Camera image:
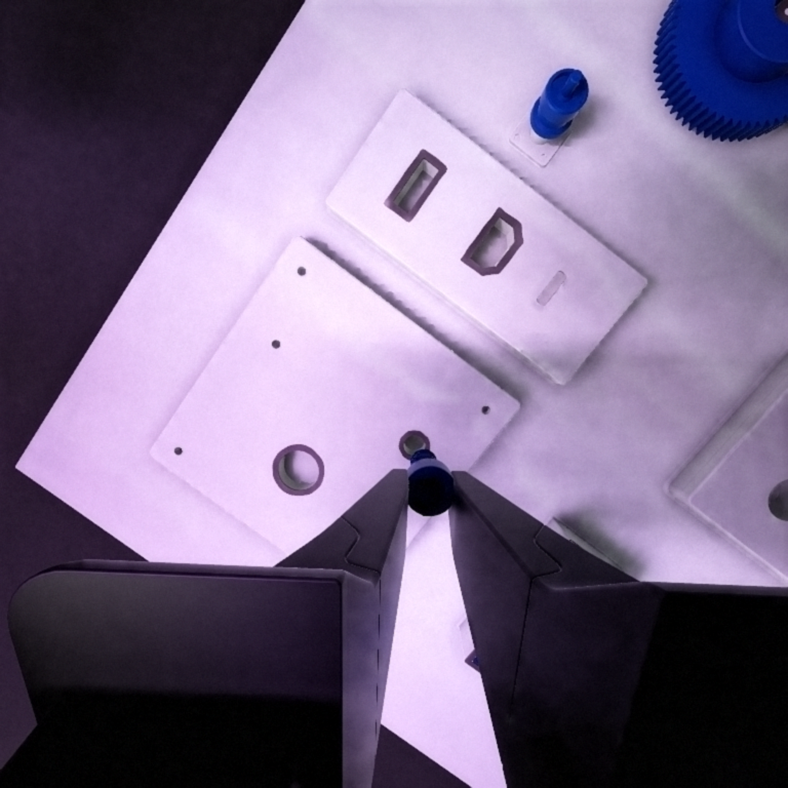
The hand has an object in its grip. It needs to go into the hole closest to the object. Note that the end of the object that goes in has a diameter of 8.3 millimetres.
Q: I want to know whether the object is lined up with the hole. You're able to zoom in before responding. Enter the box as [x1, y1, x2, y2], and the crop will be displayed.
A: [350, 370, 490, 510]
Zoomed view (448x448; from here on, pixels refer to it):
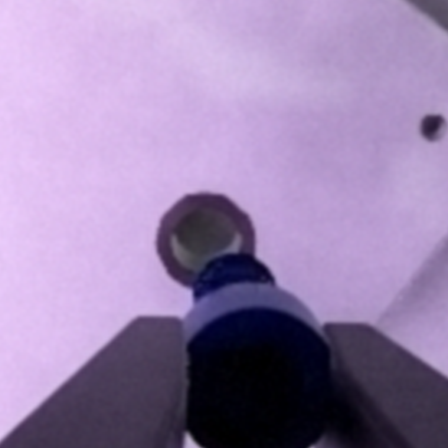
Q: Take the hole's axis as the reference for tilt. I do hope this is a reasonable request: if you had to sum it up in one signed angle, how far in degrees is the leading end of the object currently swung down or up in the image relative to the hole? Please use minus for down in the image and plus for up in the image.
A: -1.7°
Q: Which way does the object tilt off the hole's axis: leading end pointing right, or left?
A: Left
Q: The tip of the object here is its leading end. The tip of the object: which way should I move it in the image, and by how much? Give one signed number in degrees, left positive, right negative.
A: -1.6°
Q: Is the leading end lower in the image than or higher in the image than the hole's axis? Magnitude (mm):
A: Higher, 4 mm
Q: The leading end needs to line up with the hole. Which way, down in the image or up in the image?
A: Down
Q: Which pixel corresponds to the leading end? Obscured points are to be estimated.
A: [234, 292]
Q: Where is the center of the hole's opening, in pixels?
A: [206, 242]
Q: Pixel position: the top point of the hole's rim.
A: [206, 208]
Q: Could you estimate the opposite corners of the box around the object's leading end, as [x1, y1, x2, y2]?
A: [193, 251, 275, 332]
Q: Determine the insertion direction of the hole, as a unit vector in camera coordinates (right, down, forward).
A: [0.04, -0.13, 0.99]
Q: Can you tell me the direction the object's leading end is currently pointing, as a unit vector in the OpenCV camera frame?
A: [0.01, -0.10, 1.00]
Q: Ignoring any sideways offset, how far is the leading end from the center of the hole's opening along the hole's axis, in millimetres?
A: Can't tell exactly when looking along the axis: probably 32 to 49 mm. A look from the side would settle it.
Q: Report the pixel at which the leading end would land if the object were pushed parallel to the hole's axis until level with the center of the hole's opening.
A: [225, 211]
